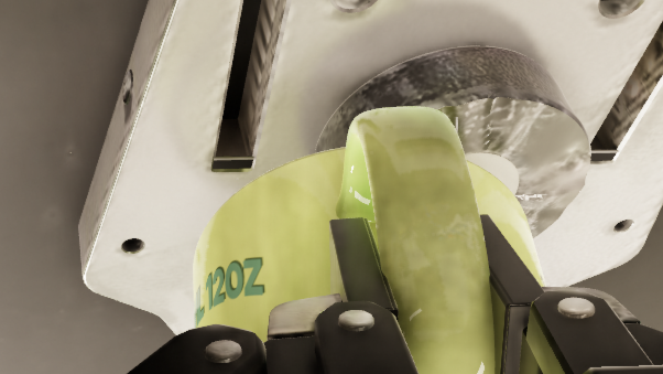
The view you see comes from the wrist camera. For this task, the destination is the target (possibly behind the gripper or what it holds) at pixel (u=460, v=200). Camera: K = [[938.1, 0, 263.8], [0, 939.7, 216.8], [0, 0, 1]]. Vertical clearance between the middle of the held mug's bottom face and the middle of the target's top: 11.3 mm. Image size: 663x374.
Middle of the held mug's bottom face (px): [360, 263]
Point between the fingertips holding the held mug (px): [407, 267]
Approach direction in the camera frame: [-0.19, -0.75, 0.63]
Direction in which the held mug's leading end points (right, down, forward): [-0.05, -0.74, 0.67]
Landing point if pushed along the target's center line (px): [349, 230]

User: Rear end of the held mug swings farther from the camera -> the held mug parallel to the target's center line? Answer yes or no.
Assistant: Yes

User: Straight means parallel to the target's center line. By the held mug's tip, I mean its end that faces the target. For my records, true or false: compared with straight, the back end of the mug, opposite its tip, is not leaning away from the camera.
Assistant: True

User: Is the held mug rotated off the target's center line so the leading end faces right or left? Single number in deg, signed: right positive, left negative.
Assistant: 7

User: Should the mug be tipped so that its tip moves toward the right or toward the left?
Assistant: Its tip should move toward the left.
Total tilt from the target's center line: 8 deg
